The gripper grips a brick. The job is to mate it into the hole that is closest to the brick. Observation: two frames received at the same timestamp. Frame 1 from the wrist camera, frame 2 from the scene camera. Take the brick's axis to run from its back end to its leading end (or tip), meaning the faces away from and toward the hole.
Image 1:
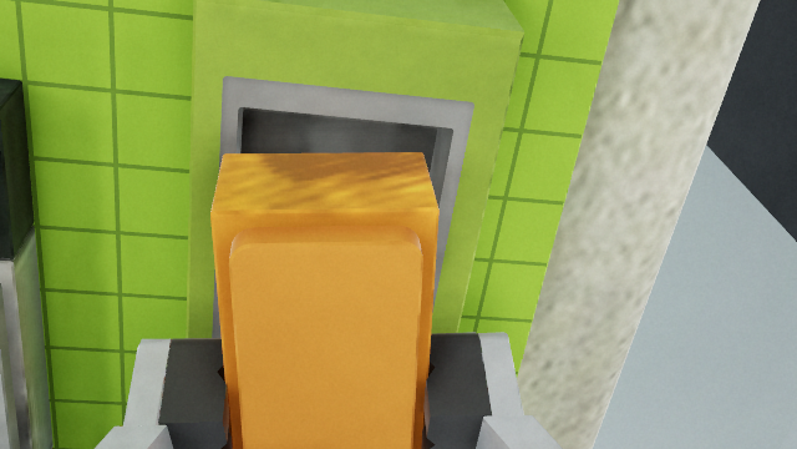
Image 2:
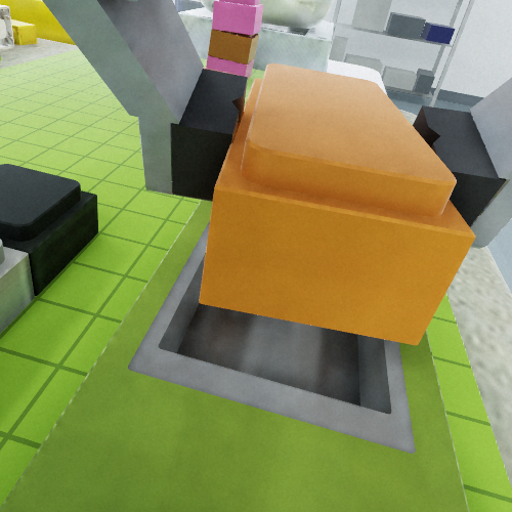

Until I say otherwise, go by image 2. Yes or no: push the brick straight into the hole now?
No. Roll the brick 6 degrees clockwise, as seen from its back end. Then push it straight in.
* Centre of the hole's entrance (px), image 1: (327,286)
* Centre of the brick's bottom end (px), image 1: (326,316)
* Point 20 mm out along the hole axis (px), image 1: (328,354)
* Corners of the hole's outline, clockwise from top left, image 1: (238,106), (454,128), (397,425), (222,417)
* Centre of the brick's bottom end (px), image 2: (302,215)
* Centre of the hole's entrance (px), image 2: (293,253)
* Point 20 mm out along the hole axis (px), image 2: (315,171)
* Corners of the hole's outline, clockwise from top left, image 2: (245,173), (368,201), (392,415), (156,347)
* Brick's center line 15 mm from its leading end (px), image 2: (320,148)
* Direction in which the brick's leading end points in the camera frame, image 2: [-0.15, 0.85, 0.50]
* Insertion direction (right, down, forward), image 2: [-0.14, 0.85, 0.52]
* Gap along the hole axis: 0.010 m
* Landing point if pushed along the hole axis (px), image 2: (292,252)
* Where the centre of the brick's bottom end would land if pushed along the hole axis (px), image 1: (325,285)
